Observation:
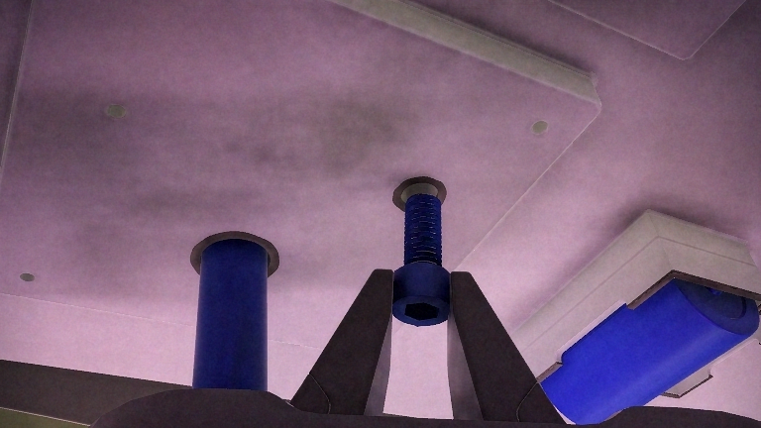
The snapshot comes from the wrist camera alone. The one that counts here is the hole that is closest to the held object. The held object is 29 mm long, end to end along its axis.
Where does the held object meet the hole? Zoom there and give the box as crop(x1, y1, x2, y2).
crop(310, 130, 530, 350)
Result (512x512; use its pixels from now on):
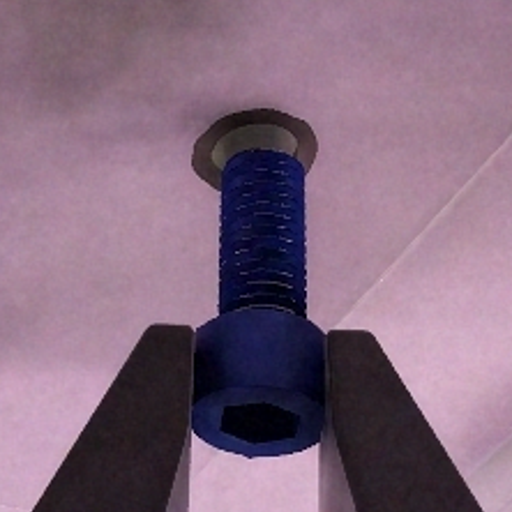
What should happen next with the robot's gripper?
Swing the held object's tail end 10 degrees to the right, pivoting on its leading end. Shift the held object 0.5 mm to the left and 1.7 mm further from the camera. Then slide it straight in.
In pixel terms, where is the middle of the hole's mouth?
(254, 153)
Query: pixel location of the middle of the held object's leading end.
(263, 170)
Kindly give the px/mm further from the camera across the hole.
6.6
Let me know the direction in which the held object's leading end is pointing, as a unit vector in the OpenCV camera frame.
[0.06, -0.79, 0.61]
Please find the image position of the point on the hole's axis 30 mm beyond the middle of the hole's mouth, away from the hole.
(300, 402)
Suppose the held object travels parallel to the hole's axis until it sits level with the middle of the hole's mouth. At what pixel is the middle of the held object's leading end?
(257, 141)
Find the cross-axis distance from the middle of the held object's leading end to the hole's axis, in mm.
1.8 mm
